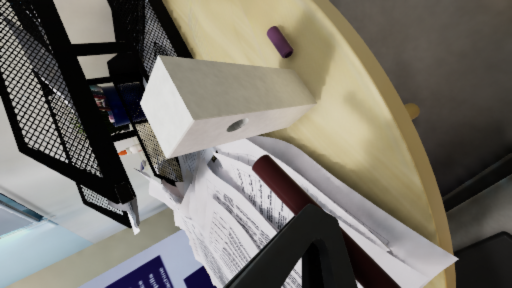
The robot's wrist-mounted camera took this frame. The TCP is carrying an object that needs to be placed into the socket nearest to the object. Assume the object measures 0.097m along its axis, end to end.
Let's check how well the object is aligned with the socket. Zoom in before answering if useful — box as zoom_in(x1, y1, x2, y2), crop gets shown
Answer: zoom_in(180, 90, 340, 250)
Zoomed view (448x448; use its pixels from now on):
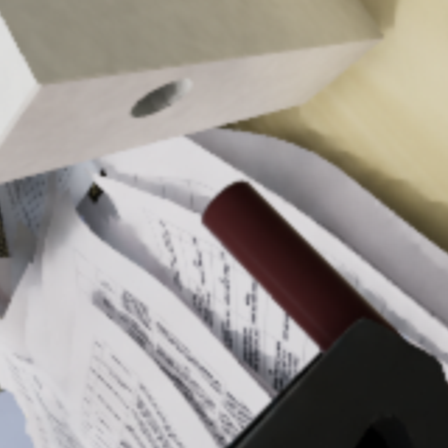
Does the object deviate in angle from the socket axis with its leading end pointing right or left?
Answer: left
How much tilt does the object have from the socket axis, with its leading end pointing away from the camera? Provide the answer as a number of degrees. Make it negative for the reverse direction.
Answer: +5
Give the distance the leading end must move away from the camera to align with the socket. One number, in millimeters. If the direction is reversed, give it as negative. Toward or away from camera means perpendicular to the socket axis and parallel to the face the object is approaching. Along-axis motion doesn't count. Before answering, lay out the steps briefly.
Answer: Leading end at (219, 197), socket at (161, 98)
Gap along the axis ≈ 24.1 mm
Pushed straight in, it lands at (155, 88)
Its miss has a component of 11.9 px towards the camera
Scale that way ≈ 1.71 px/mm
Offset = 11.9 / 1.71 = 7.0 mm
Answer: +7.0
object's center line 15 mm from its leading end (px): (278, 257)
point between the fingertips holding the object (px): (380, 351)
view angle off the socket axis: 71 degrees
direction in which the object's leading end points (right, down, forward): [-0.68, -0.68, 0.27]
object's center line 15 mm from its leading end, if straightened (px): (262, 269)
